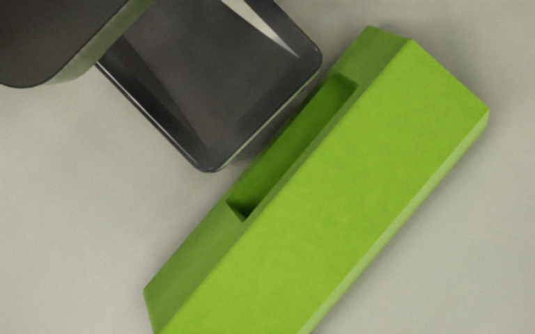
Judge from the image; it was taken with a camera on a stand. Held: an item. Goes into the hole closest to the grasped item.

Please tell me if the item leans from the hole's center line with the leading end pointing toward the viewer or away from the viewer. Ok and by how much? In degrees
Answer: Toward, 14 degrees
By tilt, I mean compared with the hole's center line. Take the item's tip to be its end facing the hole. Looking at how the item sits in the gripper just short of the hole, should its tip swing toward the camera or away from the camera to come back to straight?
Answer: Its tip should swing 14° away from the camera.
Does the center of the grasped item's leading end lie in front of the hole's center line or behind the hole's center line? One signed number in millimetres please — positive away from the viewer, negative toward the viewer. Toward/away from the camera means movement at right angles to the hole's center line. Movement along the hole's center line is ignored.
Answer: 9.0
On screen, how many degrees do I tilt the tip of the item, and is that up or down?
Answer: 5°, up
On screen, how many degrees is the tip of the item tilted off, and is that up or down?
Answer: 5°, down
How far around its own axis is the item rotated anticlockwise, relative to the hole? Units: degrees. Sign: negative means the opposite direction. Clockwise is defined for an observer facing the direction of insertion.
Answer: 0
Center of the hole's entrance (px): (290, 145)
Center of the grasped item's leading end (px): (269, 122)
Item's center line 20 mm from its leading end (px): (220, 72)
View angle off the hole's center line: 76 degrees
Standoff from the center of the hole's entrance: 6.9 mm
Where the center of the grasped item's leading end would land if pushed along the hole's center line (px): (286, 137)
